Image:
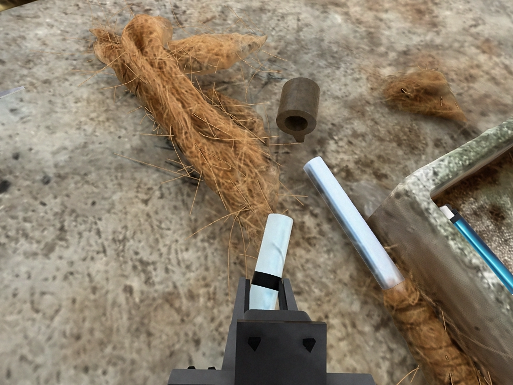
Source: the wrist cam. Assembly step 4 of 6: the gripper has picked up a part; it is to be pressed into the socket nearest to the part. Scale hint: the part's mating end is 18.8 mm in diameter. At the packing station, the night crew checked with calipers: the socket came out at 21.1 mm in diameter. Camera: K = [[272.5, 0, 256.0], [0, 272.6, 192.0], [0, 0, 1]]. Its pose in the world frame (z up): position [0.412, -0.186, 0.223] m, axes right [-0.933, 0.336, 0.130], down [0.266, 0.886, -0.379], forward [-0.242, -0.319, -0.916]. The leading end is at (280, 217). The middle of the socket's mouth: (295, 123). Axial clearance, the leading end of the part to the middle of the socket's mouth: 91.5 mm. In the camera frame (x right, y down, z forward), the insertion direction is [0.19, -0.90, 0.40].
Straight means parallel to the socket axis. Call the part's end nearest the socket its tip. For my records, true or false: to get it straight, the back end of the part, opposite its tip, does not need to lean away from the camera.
True
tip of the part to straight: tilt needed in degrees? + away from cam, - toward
+3°
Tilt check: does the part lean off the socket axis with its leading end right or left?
Right
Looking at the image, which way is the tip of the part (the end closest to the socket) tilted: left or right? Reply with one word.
right
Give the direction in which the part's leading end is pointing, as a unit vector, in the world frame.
[-0.55, -0.83, 0.06]
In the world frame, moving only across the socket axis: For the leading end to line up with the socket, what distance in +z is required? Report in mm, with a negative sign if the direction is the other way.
-3.9
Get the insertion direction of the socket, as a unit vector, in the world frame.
[-0.51, -0.86, 0.00]
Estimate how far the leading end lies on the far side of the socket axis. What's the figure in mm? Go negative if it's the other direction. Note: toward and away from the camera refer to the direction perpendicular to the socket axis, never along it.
-3.9
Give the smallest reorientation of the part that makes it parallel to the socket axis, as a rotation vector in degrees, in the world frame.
[3, -2, 3]
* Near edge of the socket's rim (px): (297, 115)
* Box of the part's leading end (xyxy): [268, 213, 293, 222]
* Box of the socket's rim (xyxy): [284, 115, 307, 131]
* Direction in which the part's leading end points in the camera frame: [0.24, -0.91, 0.34]
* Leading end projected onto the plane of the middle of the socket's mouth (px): (296, 120)
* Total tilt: 5°
